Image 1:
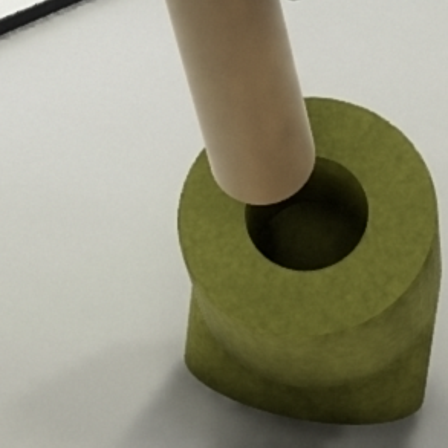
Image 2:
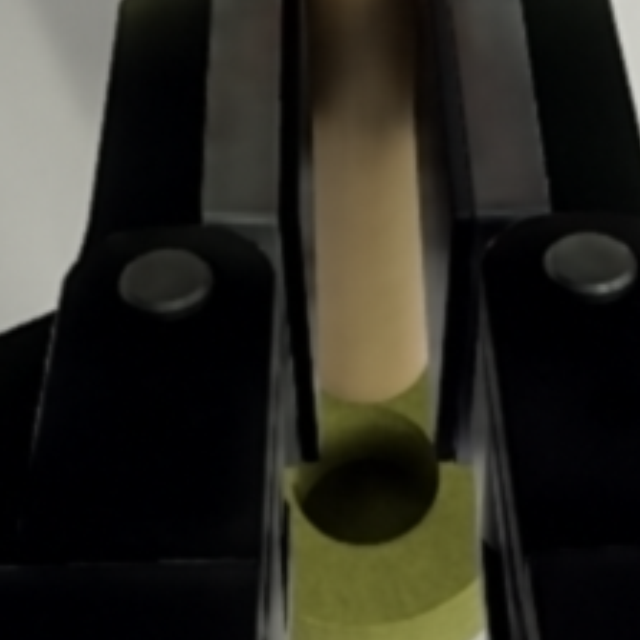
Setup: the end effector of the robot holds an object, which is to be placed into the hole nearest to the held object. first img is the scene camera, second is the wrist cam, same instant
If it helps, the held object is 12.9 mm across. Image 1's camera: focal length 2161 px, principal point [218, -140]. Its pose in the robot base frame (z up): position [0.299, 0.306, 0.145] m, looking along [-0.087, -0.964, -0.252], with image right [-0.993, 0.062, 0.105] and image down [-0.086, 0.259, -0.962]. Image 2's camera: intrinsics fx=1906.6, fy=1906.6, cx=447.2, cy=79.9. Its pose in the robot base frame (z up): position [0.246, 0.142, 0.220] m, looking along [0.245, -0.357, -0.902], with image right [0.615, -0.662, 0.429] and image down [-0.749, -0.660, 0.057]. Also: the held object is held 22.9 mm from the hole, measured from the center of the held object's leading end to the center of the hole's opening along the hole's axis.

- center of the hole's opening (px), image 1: [306, 212]
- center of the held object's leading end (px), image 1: [262, 155]
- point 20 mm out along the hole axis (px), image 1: [293, 147]
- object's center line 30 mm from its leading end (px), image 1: [232, 39]
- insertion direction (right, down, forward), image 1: [0.11, 0.54, 0.84]
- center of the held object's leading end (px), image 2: [365, 344]
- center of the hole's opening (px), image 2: [365, 474]
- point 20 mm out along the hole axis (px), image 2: [361, 395]
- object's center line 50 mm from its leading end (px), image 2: [359, 55]
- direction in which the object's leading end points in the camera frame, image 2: [-0.03, 0.57, 0.82]
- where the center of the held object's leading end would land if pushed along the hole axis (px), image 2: [370, 437]
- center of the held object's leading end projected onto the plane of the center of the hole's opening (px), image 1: [279, 230]
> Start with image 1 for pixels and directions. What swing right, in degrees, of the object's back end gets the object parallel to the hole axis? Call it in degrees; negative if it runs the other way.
1
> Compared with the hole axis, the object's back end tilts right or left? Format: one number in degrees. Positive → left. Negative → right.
1
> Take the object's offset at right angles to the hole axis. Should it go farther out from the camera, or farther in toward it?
Farther out from the camera, 1.6 mm.
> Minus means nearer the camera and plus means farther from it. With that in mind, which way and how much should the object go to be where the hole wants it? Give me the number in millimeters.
+1.6 mm
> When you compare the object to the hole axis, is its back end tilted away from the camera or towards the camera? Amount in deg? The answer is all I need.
0°
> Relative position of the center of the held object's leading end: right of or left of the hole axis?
left
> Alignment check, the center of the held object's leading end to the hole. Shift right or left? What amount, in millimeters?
right, 4.0 mm
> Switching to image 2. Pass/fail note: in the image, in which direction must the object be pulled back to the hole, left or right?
Left
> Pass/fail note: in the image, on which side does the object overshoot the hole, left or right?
Right
